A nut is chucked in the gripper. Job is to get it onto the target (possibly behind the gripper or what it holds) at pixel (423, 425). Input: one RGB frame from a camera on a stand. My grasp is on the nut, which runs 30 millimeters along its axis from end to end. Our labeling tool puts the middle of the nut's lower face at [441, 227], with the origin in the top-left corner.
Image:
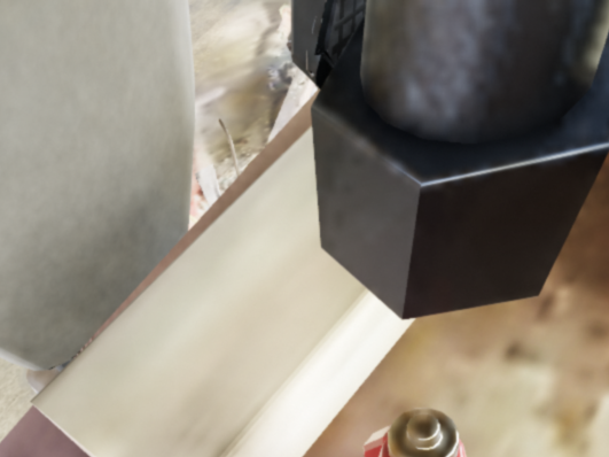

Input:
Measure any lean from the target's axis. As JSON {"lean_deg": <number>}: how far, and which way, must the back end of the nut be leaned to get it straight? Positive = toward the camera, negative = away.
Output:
{"lean_deg": -5}

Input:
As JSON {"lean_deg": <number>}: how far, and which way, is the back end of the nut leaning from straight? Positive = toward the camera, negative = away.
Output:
{"lean_deg": 5}

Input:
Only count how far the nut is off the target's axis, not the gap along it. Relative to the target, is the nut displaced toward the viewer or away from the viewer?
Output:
Away from the viewer

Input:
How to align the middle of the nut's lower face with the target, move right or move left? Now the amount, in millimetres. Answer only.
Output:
Left, 0.8 mm

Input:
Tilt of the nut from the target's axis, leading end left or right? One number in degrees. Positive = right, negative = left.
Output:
-6

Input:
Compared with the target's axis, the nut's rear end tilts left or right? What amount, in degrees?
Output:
Right, 6 degrees

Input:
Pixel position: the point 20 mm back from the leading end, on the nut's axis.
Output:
[485, 5]

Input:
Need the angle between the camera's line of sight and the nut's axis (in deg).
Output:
46 degrees

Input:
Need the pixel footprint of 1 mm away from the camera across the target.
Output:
5.6

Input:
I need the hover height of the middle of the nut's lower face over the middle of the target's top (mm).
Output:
33.4 mm

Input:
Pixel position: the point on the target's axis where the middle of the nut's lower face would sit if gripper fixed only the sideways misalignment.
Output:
[431, 256]

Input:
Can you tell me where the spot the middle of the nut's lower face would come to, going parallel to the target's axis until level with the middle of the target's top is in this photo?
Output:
[430, 403]
